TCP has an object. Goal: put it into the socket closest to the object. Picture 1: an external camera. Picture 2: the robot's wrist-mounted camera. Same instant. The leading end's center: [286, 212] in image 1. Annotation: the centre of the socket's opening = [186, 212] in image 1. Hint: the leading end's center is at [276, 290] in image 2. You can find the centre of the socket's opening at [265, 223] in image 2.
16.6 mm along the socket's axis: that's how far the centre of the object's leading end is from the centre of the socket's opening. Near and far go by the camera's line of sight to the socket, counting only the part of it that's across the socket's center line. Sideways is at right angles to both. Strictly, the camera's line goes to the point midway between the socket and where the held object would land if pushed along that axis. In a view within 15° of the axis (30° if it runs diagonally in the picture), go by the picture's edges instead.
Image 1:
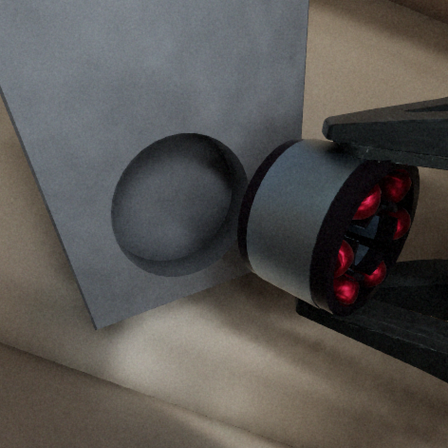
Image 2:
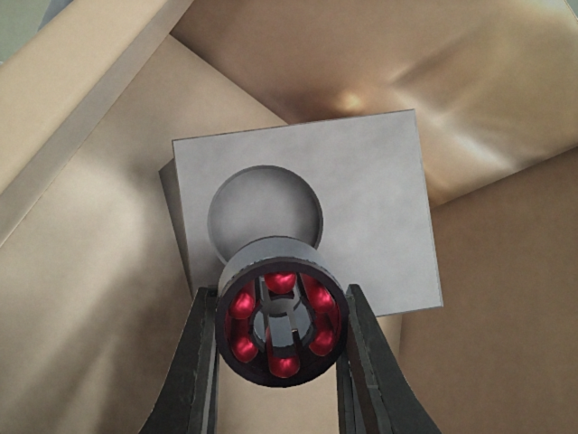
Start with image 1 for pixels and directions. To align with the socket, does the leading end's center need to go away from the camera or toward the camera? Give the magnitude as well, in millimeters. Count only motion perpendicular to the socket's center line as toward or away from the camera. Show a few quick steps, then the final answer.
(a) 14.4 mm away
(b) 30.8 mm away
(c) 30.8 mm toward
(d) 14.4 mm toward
Leading end at [286, 212], socket at [186, 212]
Gap along the axis ≈ 16.6 mm
Pushed straight in, it lands at [252, 191]
Its miss has a component of 43.0 px away from the camera
Scale that way ≈ 2.98 px/mm
Offset = 43.0 / 2.98 = 14.4 mm
Final answer: d

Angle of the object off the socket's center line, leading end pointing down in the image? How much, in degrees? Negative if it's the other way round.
11

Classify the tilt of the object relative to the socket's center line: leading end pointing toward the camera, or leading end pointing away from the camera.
Toward
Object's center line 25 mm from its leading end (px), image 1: [380, 244]
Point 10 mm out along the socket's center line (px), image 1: [201, 226]
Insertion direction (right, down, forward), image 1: [-0.45, -0.51, 0.73]
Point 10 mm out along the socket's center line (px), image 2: [265, 222]
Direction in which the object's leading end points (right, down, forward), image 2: [-0.10, -0.23, 0.97]
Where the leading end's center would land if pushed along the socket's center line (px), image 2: [275, 283]
